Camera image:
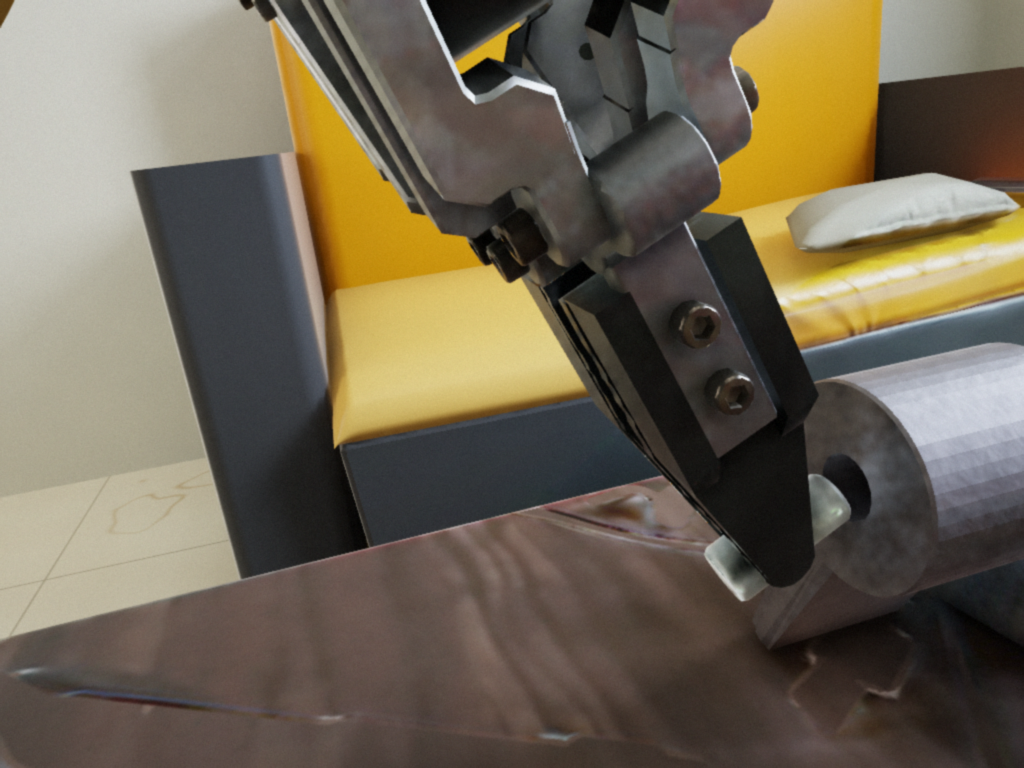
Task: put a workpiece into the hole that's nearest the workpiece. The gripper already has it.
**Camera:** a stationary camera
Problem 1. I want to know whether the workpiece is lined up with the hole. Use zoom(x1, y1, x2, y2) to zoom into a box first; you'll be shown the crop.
zoom(640, 350, 920, 630)
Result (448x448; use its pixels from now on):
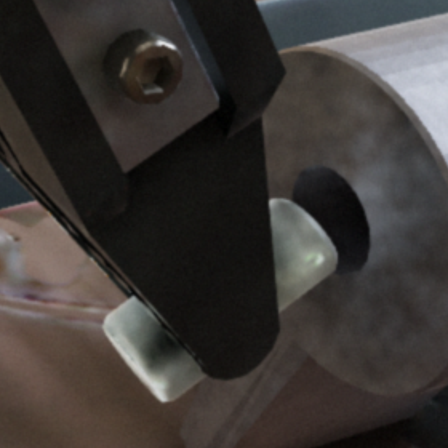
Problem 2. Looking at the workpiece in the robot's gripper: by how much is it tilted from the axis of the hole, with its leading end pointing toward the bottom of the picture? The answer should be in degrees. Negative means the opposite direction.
-22
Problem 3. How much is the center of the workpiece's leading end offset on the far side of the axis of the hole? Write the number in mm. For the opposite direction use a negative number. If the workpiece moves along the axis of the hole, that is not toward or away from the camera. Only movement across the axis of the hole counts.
-0.5
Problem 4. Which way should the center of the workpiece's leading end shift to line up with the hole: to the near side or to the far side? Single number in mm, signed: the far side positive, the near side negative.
0.5
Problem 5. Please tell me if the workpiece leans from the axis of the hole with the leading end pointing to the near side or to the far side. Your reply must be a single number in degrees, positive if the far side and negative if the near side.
-17
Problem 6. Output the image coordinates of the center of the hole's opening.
[329, 220]
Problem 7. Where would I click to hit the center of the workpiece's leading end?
[309, 229]
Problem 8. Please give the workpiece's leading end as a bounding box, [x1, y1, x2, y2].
[276, 194, 343, 265]
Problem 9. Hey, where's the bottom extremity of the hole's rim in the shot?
[349, 275]
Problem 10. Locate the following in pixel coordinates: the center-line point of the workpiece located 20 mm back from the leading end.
[150, 349]
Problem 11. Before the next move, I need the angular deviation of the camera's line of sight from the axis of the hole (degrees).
55°
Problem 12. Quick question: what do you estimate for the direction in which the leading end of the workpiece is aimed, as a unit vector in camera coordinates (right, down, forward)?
[0.80, -0.59, 0.03]
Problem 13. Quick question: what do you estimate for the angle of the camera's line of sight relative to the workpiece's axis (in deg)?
75°
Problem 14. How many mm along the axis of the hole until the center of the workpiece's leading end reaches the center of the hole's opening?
2.9 mm
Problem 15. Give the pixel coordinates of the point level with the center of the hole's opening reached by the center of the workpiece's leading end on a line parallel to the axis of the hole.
[333, 223]
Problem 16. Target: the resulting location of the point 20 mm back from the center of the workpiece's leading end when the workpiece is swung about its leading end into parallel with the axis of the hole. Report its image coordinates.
[131, 276]
